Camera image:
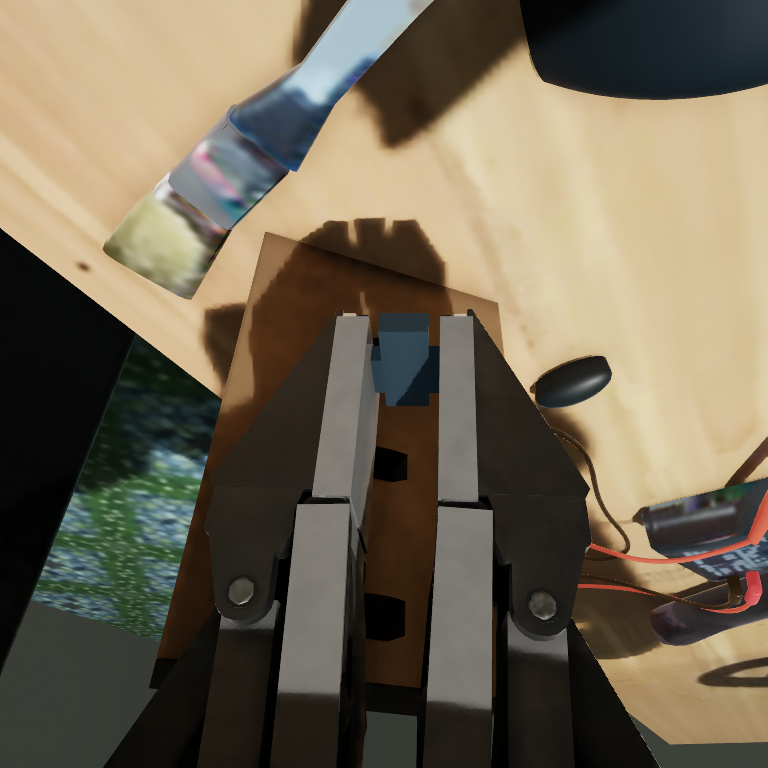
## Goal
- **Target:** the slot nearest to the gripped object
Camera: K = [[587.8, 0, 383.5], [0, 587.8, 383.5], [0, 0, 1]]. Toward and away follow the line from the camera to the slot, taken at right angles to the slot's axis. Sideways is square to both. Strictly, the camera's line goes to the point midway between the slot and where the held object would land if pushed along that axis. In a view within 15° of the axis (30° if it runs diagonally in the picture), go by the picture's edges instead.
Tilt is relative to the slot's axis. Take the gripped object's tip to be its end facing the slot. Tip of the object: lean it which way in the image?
Left
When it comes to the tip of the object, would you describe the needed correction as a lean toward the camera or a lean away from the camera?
Toward
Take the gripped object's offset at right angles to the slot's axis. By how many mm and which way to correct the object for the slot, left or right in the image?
1.7 mm right
